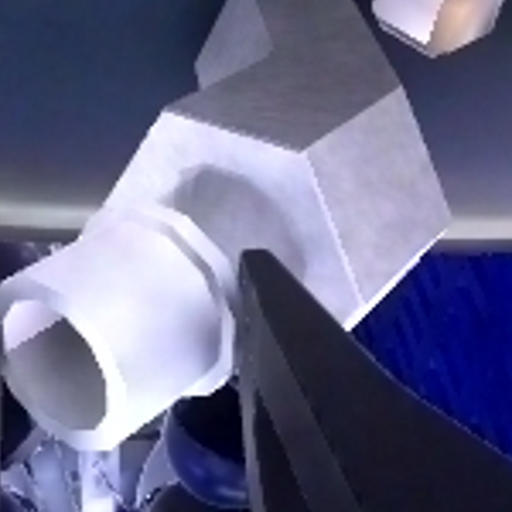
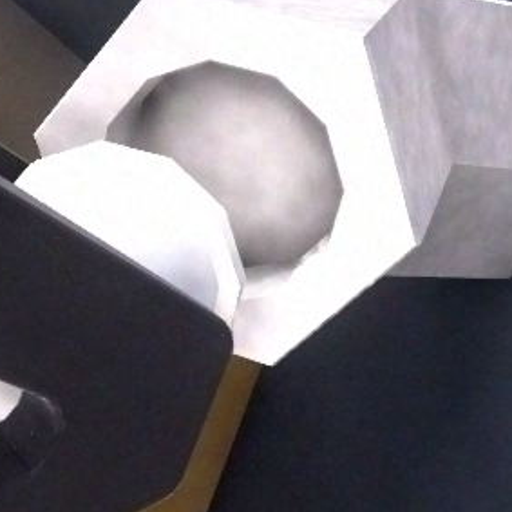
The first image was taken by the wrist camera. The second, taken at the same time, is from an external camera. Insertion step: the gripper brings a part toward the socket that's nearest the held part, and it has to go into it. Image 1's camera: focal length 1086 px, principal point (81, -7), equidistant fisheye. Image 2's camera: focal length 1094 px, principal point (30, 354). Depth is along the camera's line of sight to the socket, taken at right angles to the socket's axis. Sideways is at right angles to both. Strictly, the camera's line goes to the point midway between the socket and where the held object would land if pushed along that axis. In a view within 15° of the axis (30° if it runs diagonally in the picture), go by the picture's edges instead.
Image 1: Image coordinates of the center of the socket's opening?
(221, 255)
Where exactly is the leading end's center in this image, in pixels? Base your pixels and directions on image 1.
(164, 295)
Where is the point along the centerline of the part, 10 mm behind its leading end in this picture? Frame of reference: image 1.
(102, 335)
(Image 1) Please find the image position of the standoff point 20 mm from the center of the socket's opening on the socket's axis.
(120, 323)
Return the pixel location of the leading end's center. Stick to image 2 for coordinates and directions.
(111, 273)
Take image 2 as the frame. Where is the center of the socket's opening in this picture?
(214, 187)
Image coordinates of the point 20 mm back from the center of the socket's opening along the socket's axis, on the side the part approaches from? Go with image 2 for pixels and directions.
(146, 260)
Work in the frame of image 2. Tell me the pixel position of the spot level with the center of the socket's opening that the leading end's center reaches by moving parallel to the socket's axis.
(172, 212)
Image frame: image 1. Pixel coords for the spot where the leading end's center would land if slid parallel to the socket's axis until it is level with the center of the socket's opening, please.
(248, 238)
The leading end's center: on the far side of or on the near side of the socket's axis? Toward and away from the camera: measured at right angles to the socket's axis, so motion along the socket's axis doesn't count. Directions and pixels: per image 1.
Near side
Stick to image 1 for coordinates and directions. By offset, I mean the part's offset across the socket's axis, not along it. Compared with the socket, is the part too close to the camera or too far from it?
Too close
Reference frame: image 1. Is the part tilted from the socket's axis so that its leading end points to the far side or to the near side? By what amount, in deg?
4° to the near side
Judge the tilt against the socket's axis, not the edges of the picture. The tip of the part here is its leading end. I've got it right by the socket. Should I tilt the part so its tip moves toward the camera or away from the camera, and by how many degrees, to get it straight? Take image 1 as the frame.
Tip away from the camera, 4°
